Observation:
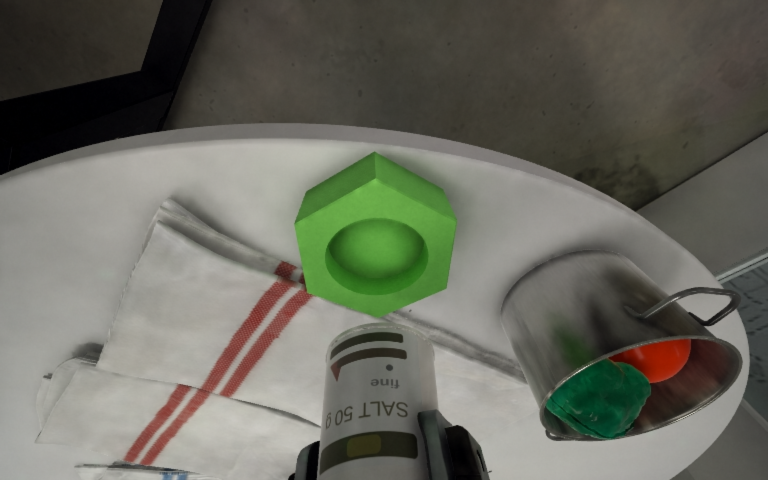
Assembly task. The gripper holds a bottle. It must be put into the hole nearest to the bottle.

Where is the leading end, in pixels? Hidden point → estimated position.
(380, 355)

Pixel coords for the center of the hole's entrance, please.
(377, 260)

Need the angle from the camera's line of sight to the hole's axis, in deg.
39

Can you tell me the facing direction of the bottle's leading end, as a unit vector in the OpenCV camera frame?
[-0.03, -0.57, 0.82]

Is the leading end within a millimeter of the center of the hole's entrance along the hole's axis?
No

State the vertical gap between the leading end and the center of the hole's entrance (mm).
32

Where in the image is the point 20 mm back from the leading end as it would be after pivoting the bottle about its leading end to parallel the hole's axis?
(382, 402)

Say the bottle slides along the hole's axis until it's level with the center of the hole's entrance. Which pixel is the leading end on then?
(378, 301)

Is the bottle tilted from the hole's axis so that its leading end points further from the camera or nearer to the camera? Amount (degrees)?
0°

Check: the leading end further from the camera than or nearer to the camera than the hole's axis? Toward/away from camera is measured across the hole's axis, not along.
Further

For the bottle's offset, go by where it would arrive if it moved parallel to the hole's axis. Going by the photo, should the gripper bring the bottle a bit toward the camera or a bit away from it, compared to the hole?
A bit toward the camera, 27 mm.

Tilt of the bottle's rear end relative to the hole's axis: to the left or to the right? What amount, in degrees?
1° left
